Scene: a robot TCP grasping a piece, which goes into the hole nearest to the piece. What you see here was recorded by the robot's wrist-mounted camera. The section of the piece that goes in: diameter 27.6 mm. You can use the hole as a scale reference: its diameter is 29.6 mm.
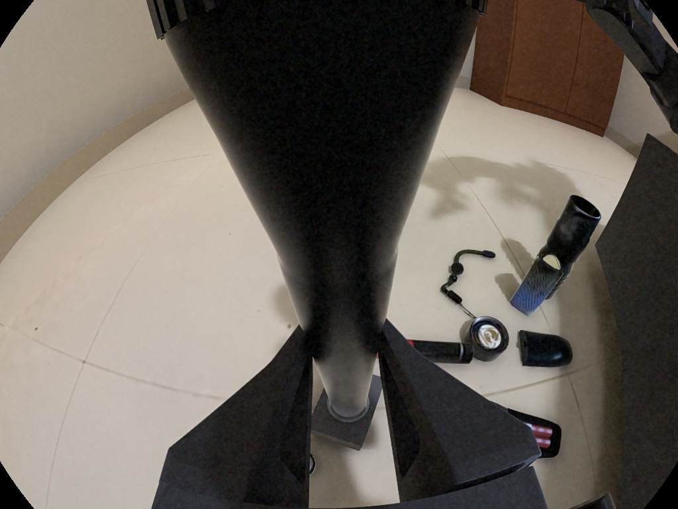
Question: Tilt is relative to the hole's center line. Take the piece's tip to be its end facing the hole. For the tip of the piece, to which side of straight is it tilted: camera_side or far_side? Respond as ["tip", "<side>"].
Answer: ["tip", "far_side"]
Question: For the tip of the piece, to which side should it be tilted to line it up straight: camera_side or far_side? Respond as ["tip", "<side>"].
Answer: ["tip", "camera_side"]
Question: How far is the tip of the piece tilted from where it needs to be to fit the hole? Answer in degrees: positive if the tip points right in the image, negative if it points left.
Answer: +1.6°
